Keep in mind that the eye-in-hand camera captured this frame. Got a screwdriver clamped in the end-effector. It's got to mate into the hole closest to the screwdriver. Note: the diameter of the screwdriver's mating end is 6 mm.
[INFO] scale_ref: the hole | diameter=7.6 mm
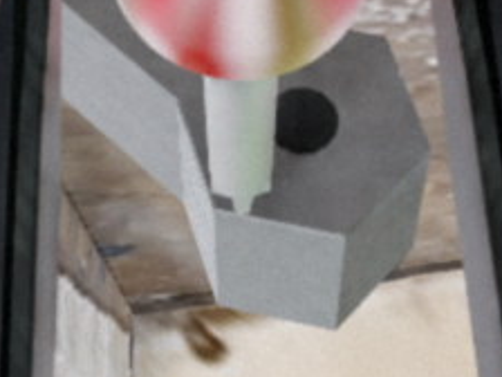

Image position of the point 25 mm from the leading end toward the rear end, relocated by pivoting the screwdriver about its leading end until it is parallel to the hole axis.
(239, 84)
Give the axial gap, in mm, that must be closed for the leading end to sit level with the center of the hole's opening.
1.5 mm
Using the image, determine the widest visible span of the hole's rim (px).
73
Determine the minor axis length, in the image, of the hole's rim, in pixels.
66
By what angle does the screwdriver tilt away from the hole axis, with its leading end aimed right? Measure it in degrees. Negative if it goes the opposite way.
-1
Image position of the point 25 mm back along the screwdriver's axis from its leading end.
(241, 132)
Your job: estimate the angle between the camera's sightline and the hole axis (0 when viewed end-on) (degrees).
25
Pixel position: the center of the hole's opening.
(301, 120)
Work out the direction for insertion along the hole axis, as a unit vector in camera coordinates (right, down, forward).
[0.06, 0.51, 0.86]
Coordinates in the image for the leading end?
(240, 193)
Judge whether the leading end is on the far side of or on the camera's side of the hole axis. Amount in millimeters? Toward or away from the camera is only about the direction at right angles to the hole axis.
8.9 mm to the camera's side
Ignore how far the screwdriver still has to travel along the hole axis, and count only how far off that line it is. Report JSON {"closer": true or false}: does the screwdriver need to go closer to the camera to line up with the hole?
{"closer": false}
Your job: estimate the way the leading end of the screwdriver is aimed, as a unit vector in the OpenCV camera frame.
[0.06, 0.34, 0.94]
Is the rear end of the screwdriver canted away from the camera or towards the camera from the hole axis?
Towards
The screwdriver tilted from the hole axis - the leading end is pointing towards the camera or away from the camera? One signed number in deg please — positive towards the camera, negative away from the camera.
-11
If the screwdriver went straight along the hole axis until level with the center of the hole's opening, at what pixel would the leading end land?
(240, 199)
